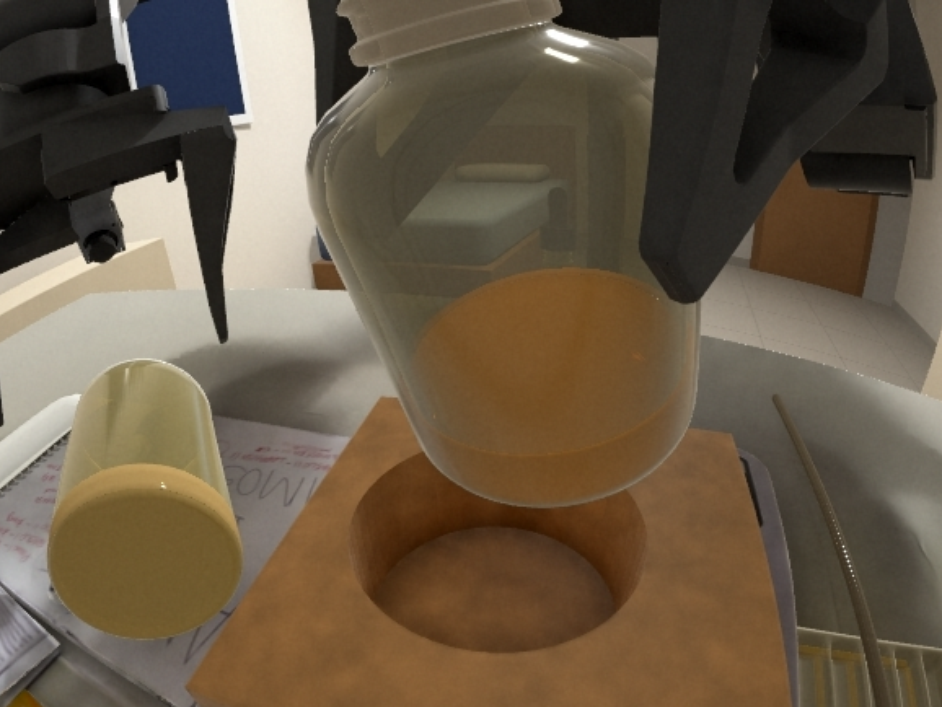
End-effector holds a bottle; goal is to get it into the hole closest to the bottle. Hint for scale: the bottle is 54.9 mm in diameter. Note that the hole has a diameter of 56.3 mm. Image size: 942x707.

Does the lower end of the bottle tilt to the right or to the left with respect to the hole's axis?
Right
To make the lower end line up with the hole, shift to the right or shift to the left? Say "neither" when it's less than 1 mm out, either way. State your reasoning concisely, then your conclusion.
Lower end at (553, 398), hole at (498, 523)
Gap along the axis ≈ 16.3 mm
Pushed straight in, it lands at (548, 465)
Its miss has a component of 45.5 px to the right
Scale that way ≈ 4.99 px/mm
Offset = 45.5 / 4.99 = 9.1 mm
Answer: Left
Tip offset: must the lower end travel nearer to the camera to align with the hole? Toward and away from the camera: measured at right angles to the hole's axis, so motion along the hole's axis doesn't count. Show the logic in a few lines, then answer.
Lower end at (553, 398), hole at (498, 523)
Gap along the axis ≈ 16.3 mm
Pushed straight in, it lands at (548, 465)
Its miss has a component of 60.4 px further from the camera
Scale that way ≈ 3.25 px/mm
Offset = 60.4 / 3.25 = 18.6 mm
Answer: Yes
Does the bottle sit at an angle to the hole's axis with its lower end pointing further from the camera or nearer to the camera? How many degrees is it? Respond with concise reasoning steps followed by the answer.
If it were straight, the bottle would be seen about 60° from end-on
It's seen about 47° from end-on
Its rear end leans 60 - 47 = 13° nearer to the camera, so its lower end points further from the camera
Answer: Further, 13 degrees
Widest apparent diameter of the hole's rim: 300 px
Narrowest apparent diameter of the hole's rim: 215 px
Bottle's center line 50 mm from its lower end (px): (493, 144)
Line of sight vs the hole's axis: 46 degrees
